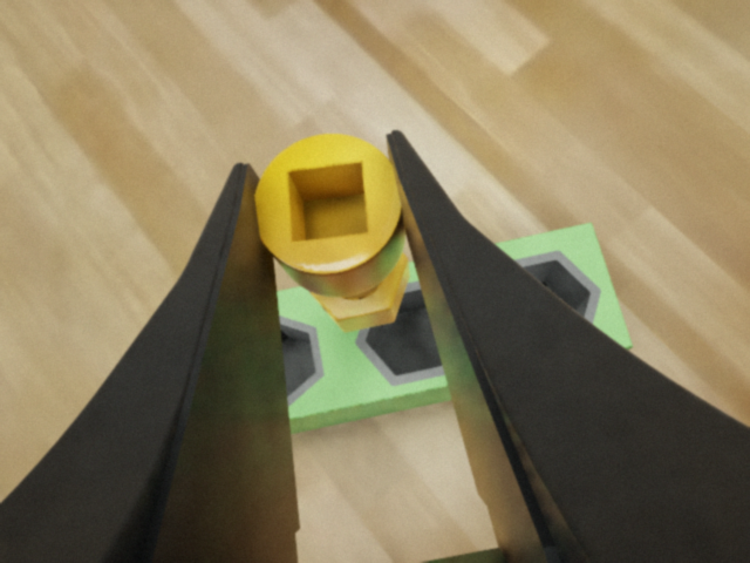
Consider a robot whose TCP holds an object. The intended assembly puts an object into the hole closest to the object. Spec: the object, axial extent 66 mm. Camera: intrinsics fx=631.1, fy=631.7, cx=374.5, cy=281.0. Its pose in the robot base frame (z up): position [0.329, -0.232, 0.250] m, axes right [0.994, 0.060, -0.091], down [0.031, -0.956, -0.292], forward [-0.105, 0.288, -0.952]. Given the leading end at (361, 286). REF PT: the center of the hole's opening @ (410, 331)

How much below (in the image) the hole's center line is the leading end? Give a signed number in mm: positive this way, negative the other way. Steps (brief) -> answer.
Leading end at (361, 286), hole at (410, 331)
Gap along the axis ≈ 31.3 mm
Pushed straight in, it lands at (371, 312)
Its miss has a component of 19.3 px up in the image
Scale that way ≈ 2.9 px/mm
Offset = 19.3 / 2.9 = 6.7 mm
Answer: -6.7

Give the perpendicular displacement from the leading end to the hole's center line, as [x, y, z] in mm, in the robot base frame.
[13.4, -5.8, 0.0]

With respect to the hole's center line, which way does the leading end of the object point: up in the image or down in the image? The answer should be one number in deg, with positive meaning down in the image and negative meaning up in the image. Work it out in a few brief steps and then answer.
Leading end at (361, 286)
50 mm back along its center line: (338, 229)
If it were straight, that would be at (335, 220)
The difference has a component of 8.9 px down in the image
At about 4.32 px/mm, that's 8.9 / 4.32 = 2.1 mm
Its rear end leans asin(2.1 / 50) = 2° that way, so its leading end points up in the image
Answer: -2

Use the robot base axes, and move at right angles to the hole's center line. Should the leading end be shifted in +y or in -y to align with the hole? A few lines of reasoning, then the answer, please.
Move right ≈ 13.0 mm, along [1.00, 0.06, 0.00]
Move down in the image ≈ 6.6 mm, along [0.06, -1.00, 0.00]
y: 13.0 × 0.06 + 6.6 × -1.0 = -5.8 mm
Answer: -y

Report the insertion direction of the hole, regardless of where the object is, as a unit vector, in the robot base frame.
[0.00, 0.00, -1.00]

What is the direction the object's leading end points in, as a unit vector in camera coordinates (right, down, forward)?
[0.08, 0.25, 0.96]

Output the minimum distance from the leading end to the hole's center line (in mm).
14.6
